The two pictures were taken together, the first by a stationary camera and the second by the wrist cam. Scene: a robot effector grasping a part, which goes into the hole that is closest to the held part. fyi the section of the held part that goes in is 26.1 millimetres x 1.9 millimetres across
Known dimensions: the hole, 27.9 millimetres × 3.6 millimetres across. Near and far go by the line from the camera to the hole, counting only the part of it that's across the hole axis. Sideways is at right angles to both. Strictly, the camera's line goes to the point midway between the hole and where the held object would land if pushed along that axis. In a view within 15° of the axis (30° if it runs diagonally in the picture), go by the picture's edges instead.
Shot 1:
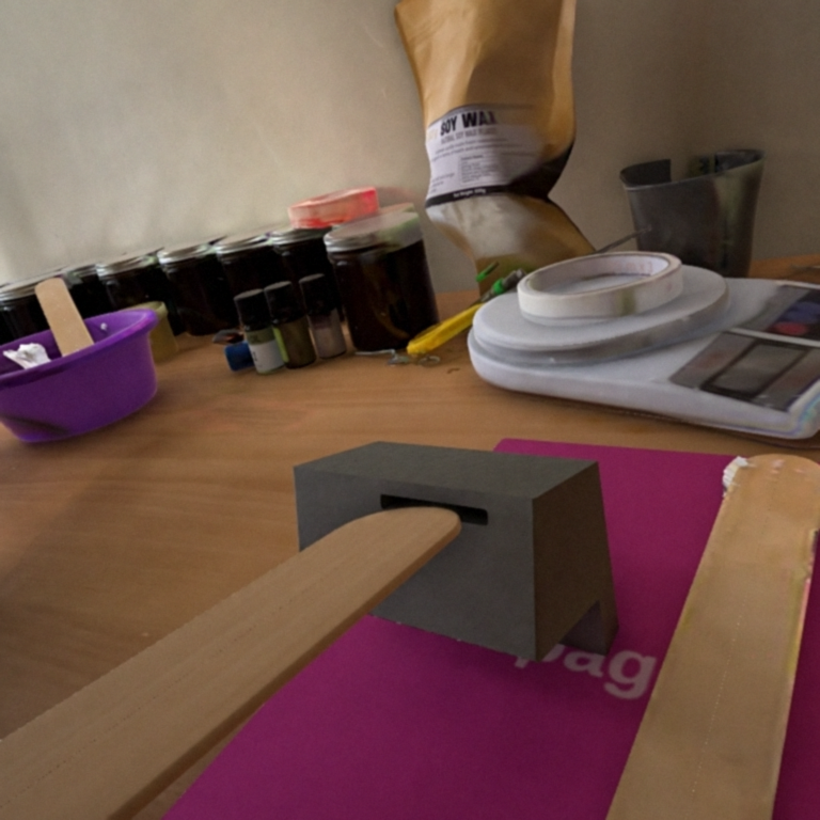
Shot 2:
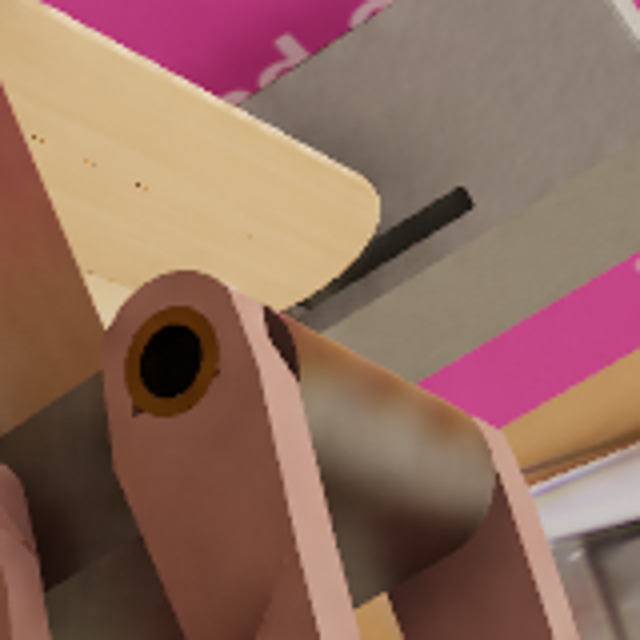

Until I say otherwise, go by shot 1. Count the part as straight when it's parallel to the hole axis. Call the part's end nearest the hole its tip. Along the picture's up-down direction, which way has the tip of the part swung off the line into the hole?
Upward
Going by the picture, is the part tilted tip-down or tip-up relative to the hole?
tip-up
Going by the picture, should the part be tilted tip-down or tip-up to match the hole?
tip-down
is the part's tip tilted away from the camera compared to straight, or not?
yes
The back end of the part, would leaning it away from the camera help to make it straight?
Yes
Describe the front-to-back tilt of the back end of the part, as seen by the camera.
Leaning toward the camera
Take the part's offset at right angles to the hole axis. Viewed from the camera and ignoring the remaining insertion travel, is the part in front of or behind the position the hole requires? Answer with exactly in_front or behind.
in_front
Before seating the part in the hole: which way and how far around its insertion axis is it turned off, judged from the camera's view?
counterclockwise 7°
